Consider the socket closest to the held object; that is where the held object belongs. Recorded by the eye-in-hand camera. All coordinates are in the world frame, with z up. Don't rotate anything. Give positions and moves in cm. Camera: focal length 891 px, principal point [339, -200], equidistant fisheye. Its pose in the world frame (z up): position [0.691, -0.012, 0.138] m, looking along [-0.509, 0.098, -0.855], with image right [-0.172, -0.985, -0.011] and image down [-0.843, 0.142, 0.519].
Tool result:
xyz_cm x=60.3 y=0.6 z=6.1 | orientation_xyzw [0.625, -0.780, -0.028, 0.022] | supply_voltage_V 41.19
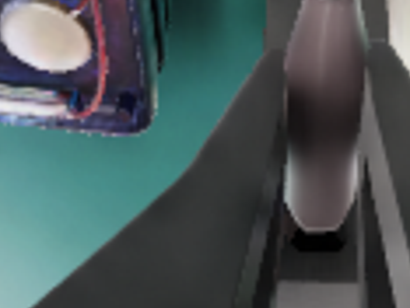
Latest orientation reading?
[0.625, -0.780, -0.028, 0.022]

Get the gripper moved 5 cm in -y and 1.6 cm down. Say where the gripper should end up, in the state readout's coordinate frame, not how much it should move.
x=60.3 y=-4.4 z=4.5

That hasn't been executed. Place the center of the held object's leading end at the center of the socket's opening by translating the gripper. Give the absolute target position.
x=60.0 y=0.7 z=6.1
